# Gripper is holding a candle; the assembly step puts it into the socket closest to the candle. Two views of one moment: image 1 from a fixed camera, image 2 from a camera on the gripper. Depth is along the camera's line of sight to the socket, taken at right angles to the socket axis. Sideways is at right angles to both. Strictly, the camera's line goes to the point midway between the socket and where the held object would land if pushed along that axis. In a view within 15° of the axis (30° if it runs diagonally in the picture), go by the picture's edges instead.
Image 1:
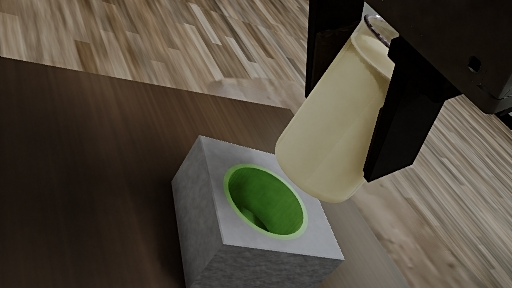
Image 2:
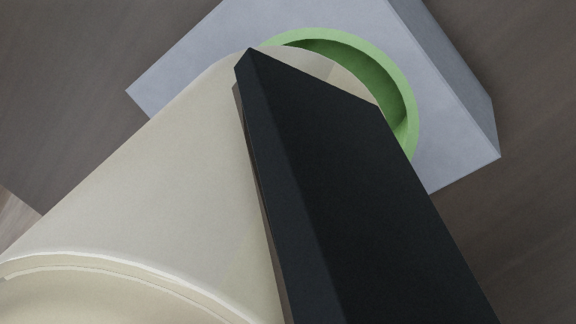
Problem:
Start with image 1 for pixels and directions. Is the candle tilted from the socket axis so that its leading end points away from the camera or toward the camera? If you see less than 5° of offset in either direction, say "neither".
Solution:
neither

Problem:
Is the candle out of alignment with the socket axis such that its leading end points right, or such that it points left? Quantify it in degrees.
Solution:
Right, 1°

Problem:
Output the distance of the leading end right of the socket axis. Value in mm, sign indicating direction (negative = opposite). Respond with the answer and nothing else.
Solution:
10

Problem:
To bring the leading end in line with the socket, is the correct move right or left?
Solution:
Left
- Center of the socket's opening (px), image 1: [266, 199]
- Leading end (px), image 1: [312, 169]
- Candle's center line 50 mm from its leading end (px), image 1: [366, 101]
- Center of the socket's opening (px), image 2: [318, 124]
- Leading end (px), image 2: [285, 146]
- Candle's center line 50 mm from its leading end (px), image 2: [206, 292]
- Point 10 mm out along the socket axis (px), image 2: [311, 139]
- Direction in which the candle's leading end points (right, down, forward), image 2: [0.24, -0.48, 0.84]
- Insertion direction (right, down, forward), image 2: [0.25, -0.47, 0.85]
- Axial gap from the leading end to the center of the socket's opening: 34 mm
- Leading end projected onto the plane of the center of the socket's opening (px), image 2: [316, 93]
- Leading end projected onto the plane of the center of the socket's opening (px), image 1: [280, 208]

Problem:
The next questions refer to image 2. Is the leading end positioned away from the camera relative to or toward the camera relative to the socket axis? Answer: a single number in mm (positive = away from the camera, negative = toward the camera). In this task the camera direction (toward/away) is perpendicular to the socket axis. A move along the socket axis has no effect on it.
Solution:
-8

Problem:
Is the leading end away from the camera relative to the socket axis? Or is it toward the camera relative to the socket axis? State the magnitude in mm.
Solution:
Toward, 8 mm
